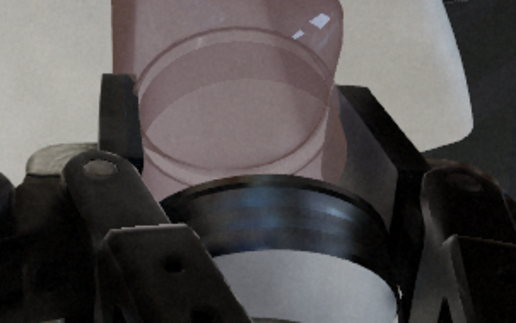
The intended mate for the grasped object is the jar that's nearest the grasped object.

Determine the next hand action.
Swing the grasped object's rear end 10° toward the camera, pivoting on its leading end. Move the grasped object 8 mm toward the camera. Then guide it straight on.
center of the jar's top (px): [242, 160]
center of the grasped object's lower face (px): [255, 249]
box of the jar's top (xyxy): [139, 80, 346, 231]
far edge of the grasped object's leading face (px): [264, 310]
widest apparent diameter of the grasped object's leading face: 260 px
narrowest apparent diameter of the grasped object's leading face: 137 px
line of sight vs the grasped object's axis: 60°
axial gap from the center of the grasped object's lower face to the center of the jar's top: 13 mm
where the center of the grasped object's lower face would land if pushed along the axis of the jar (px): [246, 191]
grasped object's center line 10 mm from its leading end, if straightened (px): [262, 299]
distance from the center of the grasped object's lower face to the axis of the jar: 8 mm
